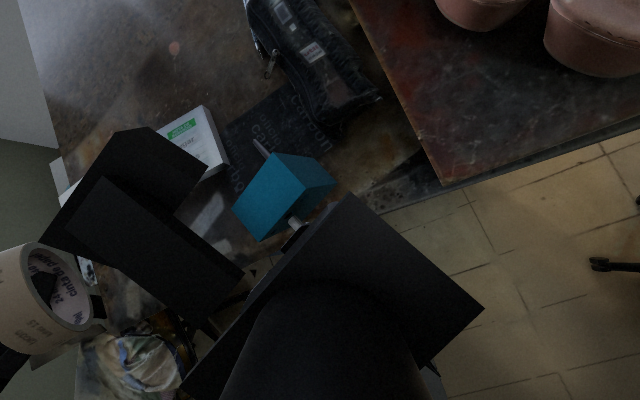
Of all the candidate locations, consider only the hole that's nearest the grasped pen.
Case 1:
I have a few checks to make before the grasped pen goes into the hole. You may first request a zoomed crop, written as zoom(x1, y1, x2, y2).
zoom(240, 180, 340, 280)
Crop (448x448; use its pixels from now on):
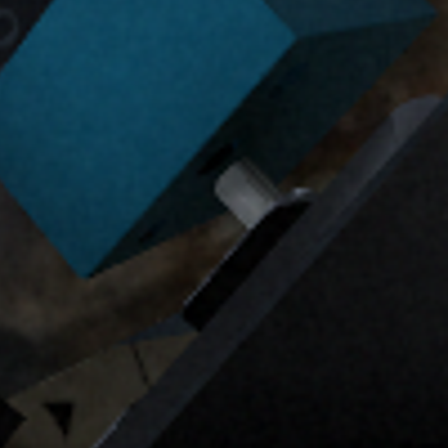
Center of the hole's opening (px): [218, 158]
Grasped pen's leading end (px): [234, 176]
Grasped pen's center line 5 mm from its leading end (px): [249, 193]
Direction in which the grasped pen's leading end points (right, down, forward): [-0.68, -0.64, 0.37]
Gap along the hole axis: 4.9 mm
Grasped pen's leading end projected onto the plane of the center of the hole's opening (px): [218, 158]
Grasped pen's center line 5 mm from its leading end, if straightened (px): [250, 194]
